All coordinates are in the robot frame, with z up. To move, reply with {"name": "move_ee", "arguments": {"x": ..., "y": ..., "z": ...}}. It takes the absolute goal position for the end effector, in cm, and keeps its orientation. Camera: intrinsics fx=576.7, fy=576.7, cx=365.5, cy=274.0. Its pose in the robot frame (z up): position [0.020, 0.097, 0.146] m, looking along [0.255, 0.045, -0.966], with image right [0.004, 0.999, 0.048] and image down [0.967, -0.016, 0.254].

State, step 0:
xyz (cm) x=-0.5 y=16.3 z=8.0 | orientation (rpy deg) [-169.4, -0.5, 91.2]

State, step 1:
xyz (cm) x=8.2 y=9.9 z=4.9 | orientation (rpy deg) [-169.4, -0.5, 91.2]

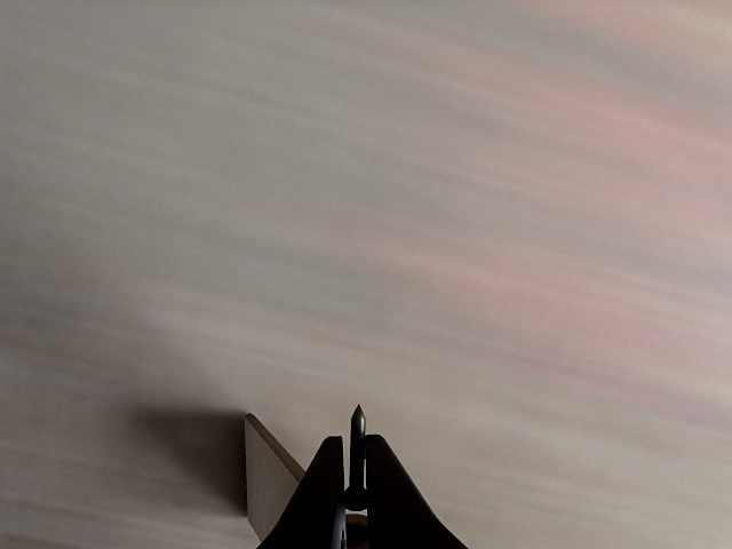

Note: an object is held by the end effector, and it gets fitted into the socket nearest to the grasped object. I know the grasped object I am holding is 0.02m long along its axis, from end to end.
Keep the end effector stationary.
{"name": "move_ee", "arguments": {"x": 8.2, "y": 9.9, "z": 4.9}}
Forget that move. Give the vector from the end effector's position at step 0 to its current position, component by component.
x=8.7 y=-6.4 z=-3.1
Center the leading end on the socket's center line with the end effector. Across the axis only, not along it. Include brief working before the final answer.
Now at x=8.2 y=9.9 z=4.9
Move by x=0.0 y=0.0 z=-0.2
x: 8.2 + 0.0 = 8.2
y: 9.9 + 0.0 = 9.9
z: 4.9 - 0.2 = 4.7
Final answer: {"name": "move_ee", "arguments": {"x": 8.2, "y": 9.9, "z": 4.7}}
